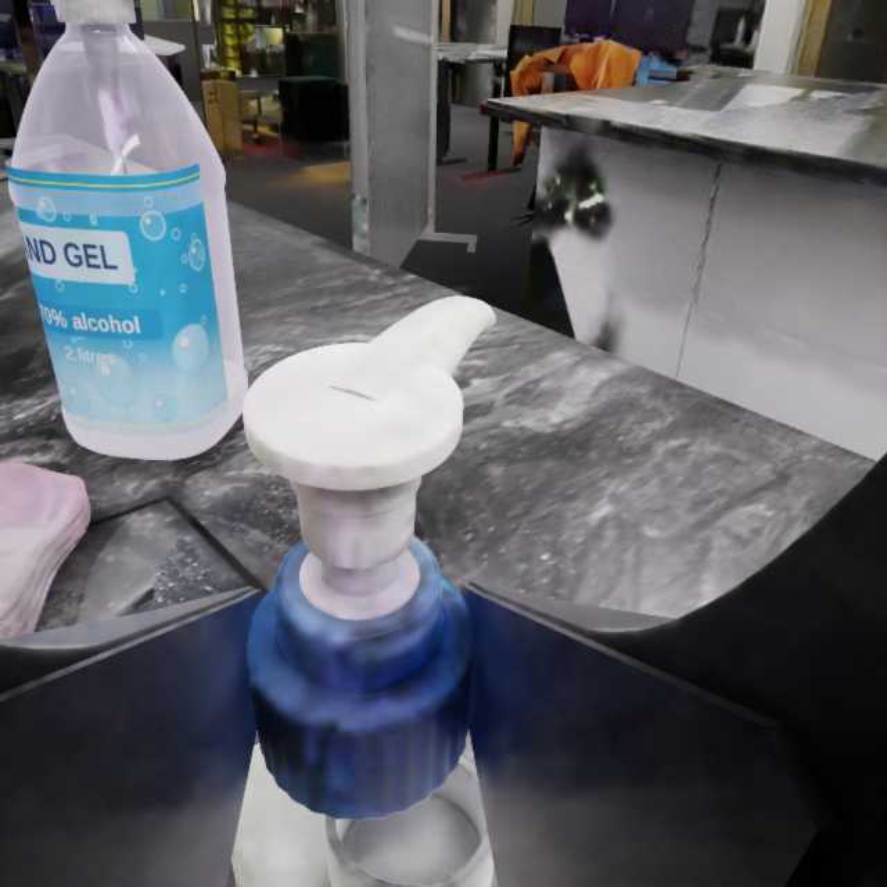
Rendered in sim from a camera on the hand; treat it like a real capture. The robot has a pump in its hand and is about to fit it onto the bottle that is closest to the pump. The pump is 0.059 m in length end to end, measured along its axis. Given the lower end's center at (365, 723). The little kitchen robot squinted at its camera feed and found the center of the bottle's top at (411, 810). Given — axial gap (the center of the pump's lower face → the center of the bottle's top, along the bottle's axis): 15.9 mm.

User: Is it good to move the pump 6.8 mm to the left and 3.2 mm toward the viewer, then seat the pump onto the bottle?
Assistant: No. That move goes the wrong way. Swing the pump's top 7 degrees away from the viewer, pivoting on its lower end. Move the pump 6.8 mm to the right and 3.2 mm toward the viewer. Then push it straight on.
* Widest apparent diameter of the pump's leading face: 210 px
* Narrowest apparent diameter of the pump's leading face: 179 px
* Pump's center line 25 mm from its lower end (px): (362, 608)
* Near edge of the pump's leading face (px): (363, 825)
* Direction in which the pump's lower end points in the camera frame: [-0.04, 0.80, 0.60]
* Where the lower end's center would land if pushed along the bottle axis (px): (367, 794)
